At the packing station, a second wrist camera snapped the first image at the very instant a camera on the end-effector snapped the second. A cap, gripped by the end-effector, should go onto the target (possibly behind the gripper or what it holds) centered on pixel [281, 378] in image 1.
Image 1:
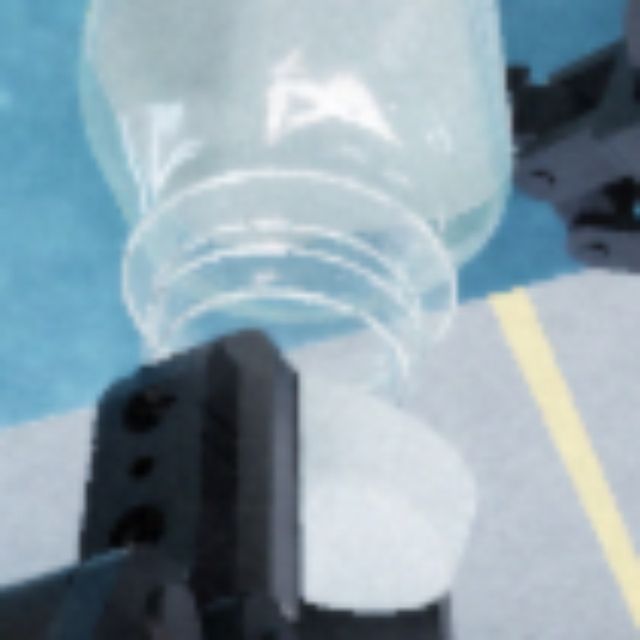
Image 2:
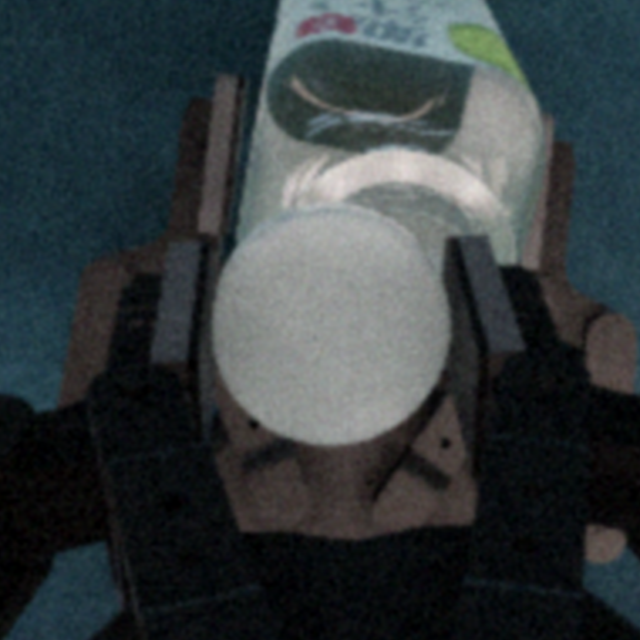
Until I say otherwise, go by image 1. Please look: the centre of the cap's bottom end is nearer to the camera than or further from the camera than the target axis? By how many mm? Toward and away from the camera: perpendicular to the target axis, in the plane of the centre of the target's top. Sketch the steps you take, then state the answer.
Image 1: leading end at (329, 463), target at (281, 378)
Image 2: leading end at (329, 316), target at (398, 296)
Let g be the gap along the axis, d the offset away from image 1's camera, and s the offset to the right in image 1
s ≈ 6.7 mm
In image 1 it looks 10.3 mm out along the axis: 0.79 g + 0.61 d - 0.02 s = 10.3
In image 2 it looks 2.3 mm out along the axis: 0.42 g - 0.52 d + 0.74 s = 2.3
Solving: g = 5.7 mm, d = 9.7 mm
Final answer: Further, 9.7 mm
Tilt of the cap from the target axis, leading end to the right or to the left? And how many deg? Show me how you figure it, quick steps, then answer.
Leading end at (329, 463)
10 mm back along its center line: (305, 530)
If it were straight, that would be at (325, 531)
The difference has a component of 20.4 px to the left
At about 8.1 px/mm, that's 20.4 / 8.1 = 2.5 mm
Its rear end leans asin(2.5 / 10) = 14° that way, so its leading end points to the right
Final answer: Right, 14°
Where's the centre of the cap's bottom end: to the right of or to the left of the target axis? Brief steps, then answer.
Leading end at (329, 463), target at (281, 378)
Gap along the axis ≈ 5.7 mm
Pushed straight on, it lands at (331, 427)
Its miss has a component of 52.8 px to the right
Scale that way ≈ 7.86 px/mm
Offset = 52.8 / 7.86 = 6.7 mm
Final answer: Right
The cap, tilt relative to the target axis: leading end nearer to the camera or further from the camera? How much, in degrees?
Nearer, 5°
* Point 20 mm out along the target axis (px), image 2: (403, 350)
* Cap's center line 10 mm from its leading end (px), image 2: (331, 328)
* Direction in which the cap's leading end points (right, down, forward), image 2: [-0.07, -0.12, 0.99]
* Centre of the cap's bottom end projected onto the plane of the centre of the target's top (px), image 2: (329, 302)
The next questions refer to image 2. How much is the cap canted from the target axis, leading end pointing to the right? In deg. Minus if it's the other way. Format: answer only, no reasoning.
-3
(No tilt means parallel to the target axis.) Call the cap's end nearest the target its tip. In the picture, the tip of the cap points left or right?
left
